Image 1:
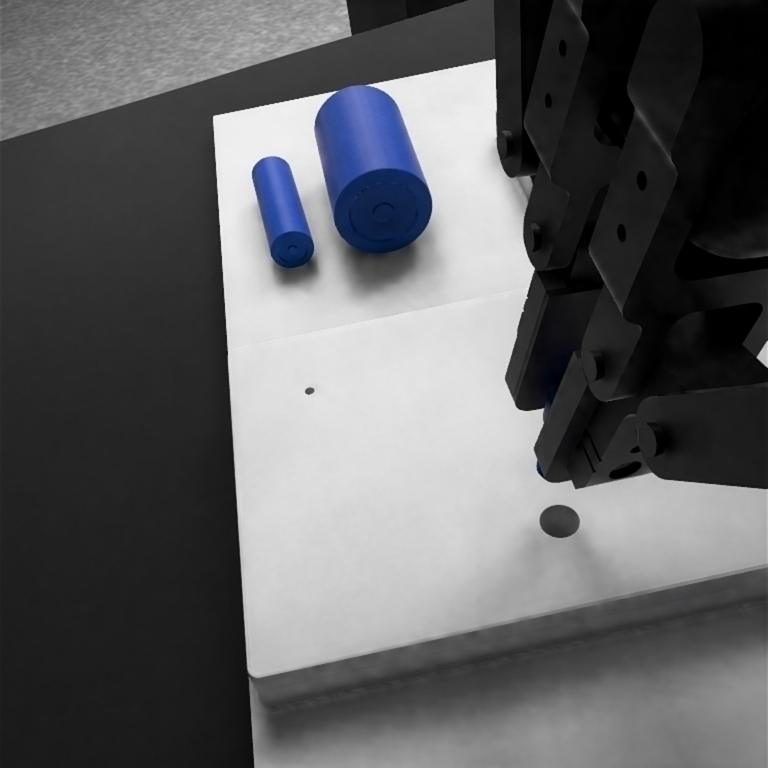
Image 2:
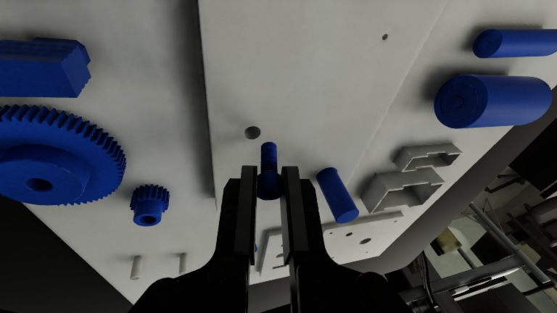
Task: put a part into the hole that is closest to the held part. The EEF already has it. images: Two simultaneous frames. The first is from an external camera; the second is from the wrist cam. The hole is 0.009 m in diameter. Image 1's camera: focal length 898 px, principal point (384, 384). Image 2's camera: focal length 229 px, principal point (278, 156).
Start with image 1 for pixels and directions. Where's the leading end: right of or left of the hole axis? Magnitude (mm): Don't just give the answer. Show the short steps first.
Leading end at (554, 468), hole at (559, 520)
Gap along the axis ≈ 11.1 mm
Pushed straight in, it lands at (553, 496)
Its miss has a component of 6.4 px left
Scale that way ≈ 4.34 px/mm
Offset = 6.4 / 4.34 = 1.5 mm
Answer: Left, 1.5 mm

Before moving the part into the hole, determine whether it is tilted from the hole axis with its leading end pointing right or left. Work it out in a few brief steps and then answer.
Leading end at (554, 468)
10 mm back along its center line: (563, 445)
If it were straight, that would be at (554, 439)
The difference has a component of 8.6 px right
At about 4.63 px/mm, that's 8.6 / 4.63 = 1.9 mm
Its rear end leans asin(1.9 / 10) = 11° that way, so its leading end points left
Answer: Left

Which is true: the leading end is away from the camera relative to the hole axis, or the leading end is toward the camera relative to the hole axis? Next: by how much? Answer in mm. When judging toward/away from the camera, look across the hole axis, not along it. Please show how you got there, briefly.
Image 1: leading end at (554, 468), hole at (559, 520)
Image 2: leading end at (268, 146), hole at (252, 133)
Let g be the gap along the axis, d the offset away from image 1's camera, and s the offset to the right in image 1
s ≈ -1.5 mm
In image 1 it looks 11.9 mm out along the axis: 0.57 g + 0.82 d = 11.9
In image 2 it looks 6.5 mm across the axis (right is positive): 0.84 d - 0.54 s = 6.5
Solving: g = 11.1 mm, d = 6.8 mm
Answer: Away, 6.8 mm
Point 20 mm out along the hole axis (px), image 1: (560, 467)
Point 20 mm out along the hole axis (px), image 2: (259, 158)
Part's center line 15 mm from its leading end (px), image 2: (269, 169)
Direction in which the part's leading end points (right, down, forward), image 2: [-0.04, -0.78, 0.62]
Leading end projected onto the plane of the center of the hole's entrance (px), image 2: (264, 133)

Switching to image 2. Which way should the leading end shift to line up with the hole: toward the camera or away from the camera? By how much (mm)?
Toward, 2.7 mm

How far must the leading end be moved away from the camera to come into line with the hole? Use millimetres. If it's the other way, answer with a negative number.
-2.7
